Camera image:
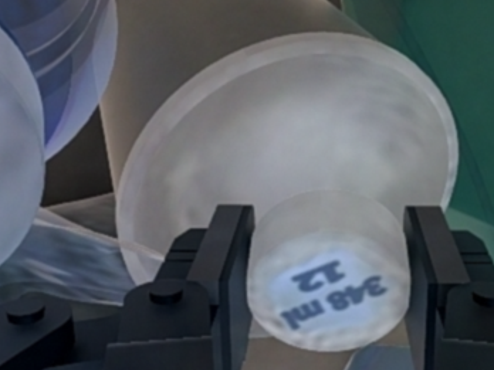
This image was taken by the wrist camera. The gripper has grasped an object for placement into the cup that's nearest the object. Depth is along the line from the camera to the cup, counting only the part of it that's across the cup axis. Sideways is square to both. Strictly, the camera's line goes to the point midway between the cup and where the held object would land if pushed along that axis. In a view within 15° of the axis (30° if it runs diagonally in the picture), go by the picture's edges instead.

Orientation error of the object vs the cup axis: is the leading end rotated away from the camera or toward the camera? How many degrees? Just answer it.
away, 9°
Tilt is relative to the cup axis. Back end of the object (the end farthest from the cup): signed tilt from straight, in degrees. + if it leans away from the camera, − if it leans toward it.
-9°
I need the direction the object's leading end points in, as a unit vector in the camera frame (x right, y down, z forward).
[0.00, -0.57, 0.82]
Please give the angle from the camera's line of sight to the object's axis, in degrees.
40°
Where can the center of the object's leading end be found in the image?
(328, 249)
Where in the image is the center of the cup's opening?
(301, 205)
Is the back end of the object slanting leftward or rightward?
It slants leftward.
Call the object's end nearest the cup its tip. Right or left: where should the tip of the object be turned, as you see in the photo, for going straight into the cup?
left
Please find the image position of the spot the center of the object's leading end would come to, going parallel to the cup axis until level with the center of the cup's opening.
(302, 206)
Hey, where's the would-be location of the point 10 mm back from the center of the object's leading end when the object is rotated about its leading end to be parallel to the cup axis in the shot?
(348, 282)
